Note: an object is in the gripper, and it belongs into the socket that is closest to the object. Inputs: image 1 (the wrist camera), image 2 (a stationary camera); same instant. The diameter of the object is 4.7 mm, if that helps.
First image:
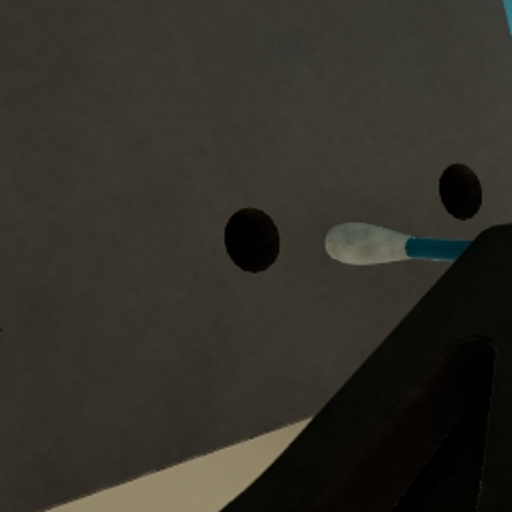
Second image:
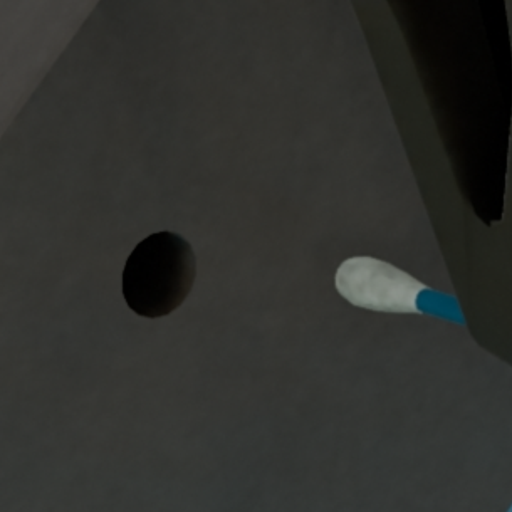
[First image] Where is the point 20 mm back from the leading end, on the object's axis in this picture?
(448, 250)
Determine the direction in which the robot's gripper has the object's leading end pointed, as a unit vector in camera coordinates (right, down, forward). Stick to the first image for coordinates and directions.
[-0.58, -0.04, 0.81]
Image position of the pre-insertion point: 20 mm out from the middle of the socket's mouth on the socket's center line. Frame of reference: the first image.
(338, 218)
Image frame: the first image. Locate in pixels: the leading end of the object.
(331, 241)
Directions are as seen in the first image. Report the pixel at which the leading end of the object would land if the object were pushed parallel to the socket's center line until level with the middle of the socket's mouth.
(214, 267)
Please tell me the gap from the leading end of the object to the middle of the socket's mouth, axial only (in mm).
26.8 mm
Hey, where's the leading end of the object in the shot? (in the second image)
(345, 275)
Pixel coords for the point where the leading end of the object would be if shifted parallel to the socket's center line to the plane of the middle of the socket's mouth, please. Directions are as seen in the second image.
(184, 205)
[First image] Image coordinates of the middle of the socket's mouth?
(252, 240)
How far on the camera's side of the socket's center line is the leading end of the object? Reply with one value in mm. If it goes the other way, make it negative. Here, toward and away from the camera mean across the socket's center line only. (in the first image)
7.0
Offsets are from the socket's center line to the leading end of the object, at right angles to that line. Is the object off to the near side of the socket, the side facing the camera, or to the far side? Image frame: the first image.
near
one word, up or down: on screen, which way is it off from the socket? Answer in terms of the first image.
down
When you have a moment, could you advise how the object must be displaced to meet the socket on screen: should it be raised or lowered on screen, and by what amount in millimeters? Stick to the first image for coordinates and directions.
Raised, 2.5 mm
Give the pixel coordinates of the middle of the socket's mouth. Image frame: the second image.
(159, 274)
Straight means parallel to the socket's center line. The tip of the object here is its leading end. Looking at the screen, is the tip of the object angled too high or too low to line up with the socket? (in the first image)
Too high
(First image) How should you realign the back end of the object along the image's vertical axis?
Tilt it up
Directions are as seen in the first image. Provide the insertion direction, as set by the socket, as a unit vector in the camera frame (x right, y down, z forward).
[-0.56, 0.14, 0.81]
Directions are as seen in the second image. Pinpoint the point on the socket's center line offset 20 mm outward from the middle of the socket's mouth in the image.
(277, 329)
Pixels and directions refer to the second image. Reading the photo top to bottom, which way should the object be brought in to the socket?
Toward the bottom
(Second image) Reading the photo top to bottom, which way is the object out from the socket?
Toward the top
